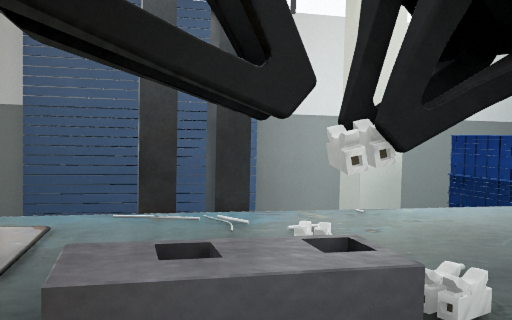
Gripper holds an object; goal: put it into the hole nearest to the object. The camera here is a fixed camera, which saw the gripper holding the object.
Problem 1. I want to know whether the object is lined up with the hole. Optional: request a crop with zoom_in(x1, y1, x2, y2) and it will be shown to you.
zoom_in(220, 60, 450, 290)
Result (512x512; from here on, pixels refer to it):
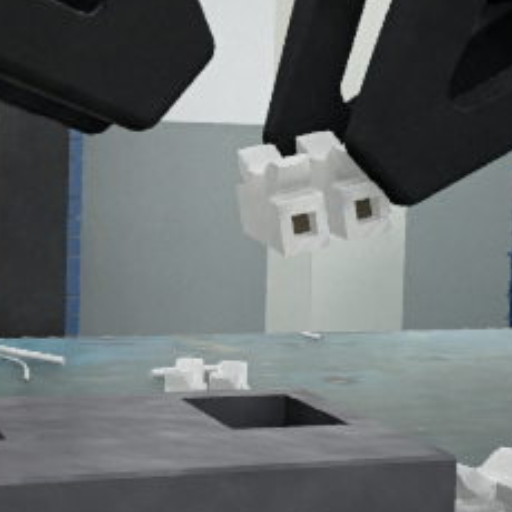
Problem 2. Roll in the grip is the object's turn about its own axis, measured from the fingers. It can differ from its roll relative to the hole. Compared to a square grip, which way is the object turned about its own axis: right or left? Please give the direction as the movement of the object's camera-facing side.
Left
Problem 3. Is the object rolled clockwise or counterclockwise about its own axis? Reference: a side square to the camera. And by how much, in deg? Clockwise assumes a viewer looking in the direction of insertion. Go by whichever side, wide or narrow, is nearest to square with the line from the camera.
20° counterclockwise
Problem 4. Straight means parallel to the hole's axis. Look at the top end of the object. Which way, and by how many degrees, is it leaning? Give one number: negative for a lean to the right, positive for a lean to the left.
+11°
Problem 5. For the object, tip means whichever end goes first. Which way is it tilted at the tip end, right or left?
right
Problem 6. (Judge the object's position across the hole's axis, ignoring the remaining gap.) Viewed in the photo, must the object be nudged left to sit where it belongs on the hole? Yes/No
Yes
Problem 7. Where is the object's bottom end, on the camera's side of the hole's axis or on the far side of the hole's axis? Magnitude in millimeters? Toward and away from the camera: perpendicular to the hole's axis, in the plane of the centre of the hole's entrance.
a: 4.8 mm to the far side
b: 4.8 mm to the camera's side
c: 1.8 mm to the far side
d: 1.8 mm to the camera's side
a
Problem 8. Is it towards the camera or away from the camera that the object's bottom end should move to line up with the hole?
Towards
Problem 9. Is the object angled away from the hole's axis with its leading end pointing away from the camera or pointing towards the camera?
Away
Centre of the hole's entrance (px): (261, 410)
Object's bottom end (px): (315, 232)
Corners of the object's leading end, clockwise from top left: (243, 234), (341, 210), (394, 231), (285, 258)
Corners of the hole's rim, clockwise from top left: (179, 398), (286, 394), (351, 424), (231, 429)
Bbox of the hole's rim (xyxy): [179, 394, 351, 429]
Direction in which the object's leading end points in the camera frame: [0.20, 0.96, 0.20]
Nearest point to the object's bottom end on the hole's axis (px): (266, 232)
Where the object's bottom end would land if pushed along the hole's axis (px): (309, 407)
